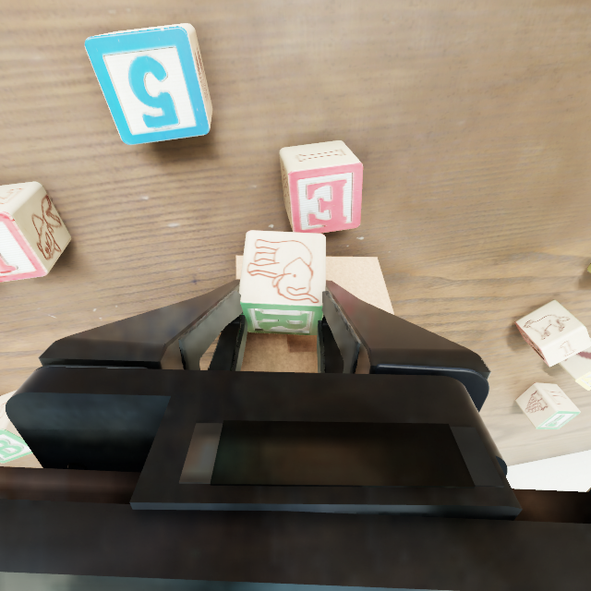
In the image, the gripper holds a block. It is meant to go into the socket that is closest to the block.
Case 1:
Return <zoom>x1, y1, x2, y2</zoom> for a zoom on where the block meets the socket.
<zoom>90, 190, 380, 480</zoom>
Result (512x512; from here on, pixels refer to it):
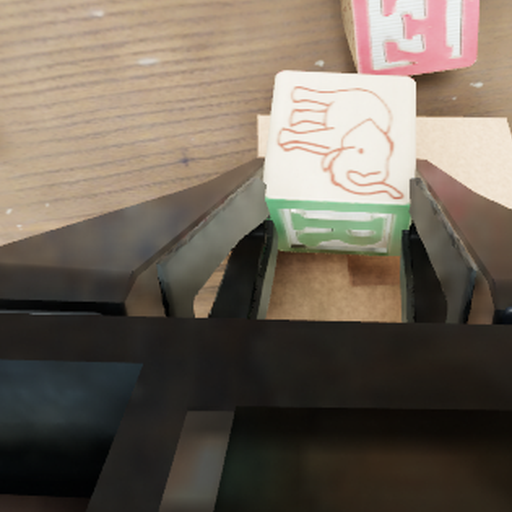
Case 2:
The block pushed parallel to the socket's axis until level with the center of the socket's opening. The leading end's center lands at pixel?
(338, 216)
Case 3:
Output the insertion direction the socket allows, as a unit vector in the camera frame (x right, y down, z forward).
[-0.15, 0.54, 0.83]
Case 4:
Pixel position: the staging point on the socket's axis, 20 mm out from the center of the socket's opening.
(421, 187)
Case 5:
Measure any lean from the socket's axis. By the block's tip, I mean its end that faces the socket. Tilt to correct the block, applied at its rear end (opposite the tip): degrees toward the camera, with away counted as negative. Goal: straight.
-9°
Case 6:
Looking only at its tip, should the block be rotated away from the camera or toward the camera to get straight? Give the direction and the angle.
Toward the camera, 9°
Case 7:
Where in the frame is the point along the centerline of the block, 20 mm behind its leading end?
(342, 157)
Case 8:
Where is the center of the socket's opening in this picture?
(403, 228)
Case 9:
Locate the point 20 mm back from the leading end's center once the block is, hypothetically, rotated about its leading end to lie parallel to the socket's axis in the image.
(355, 148)
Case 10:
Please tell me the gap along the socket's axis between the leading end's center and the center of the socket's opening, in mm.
9.9
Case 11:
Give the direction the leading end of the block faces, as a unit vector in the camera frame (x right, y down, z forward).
[-0.02, 0.43, 0.90]
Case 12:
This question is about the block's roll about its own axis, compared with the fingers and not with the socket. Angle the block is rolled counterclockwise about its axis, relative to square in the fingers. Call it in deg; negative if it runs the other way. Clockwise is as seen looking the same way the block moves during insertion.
0
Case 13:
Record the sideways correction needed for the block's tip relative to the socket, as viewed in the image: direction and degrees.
Left, 5°
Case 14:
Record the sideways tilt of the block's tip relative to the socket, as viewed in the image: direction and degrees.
Right, 5°
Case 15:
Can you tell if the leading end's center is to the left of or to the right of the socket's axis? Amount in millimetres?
16.8 mm left
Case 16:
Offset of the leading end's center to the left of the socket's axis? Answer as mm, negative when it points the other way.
16.8
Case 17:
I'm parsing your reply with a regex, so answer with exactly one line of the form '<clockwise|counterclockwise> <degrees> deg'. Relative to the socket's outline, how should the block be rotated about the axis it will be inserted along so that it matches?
counterclockwise 8 deg
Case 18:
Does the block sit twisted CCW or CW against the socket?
It sits twisted 8° CW.
